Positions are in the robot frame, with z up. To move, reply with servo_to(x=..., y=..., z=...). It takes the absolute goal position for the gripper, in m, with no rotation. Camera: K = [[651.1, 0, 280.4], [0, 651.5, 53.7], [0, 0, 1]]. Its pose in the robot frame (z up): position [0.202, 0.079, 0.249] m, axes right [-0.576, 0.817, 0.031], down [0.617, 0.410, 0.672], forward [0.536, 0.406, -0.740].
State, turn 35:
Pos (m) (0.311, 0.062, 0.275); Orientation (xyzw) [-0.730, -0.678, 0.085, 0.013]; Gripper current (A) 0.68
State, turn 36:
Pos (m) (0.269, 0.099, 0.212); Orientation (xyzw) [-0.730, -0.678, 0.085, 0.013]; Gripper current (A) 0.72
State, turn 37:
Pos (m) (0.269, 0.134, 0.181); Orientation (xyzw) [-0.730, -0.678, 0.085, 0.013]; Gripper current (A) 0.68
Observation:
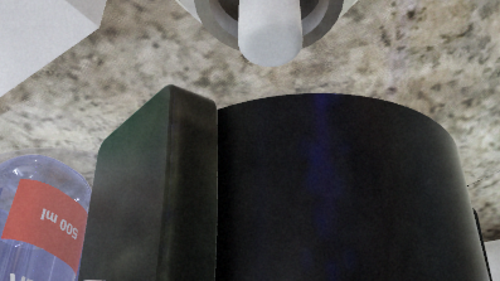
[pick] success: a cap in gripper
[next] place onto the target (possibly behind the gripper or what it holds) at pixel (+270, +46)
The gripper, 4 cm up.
servo_to(x=0.269, y=0.134, z=0.221)
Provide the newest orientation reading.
[-0.730, -0.678, 0.085, 0.013]
